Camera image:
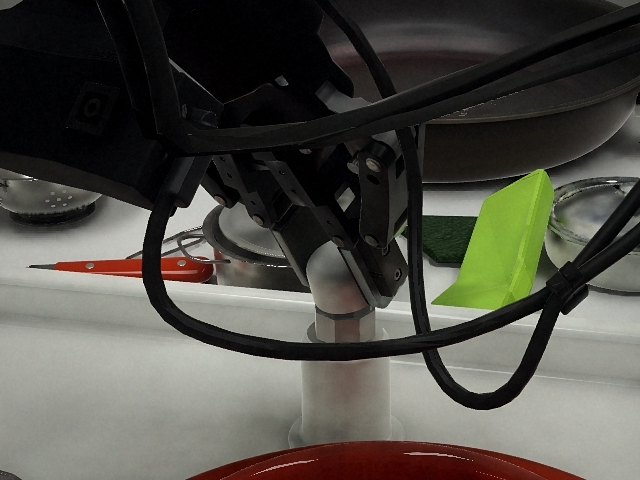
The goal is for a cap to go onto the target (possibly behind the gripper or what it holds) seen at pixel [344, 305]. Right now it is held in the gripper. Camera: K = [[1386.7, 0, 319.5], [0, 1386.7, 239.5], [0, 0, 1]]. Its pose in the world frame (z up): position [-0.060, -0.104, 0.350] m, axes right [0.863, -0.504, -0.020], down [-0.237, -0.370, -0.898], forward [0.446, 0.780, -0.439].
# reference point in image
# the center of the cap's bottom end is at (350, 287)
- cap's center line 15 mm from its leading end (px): (339, 259)
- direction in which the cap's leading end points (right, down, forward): [0.30, 0.76, 0.58]
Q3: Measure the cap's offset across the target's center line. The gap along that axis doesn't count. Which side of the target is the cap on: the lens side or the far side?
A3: the lens side
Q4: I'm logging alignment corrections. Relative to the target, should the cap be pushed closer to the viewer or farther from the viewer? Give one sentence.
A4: It should be pushed farther from the viewer.
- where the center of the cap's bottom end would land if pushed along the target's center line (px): (350, 307)
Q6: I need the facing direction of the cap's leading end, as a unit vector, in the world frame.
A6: [0.34, 0.02, -0.94]
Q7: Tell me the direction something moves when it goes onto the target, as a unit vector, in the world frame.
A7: [0.00, 0.00, -1.00]
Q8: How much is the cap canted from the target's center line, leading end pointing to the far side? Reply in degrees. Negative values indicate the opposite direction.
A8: 12
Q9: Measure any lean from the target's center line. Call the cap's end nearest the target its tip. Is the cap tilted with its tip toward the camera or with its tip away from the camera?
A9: It's tilted 12° with its tip away from the camera.
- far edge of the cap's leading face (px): (347, 263)
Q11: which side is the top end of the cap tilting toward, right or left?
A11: left
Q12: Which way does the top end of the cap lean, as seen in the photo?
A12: Left
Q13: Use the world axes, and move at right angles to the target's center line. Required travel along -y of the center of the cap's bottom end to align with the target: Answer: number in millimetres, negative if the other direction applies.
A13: -3.0
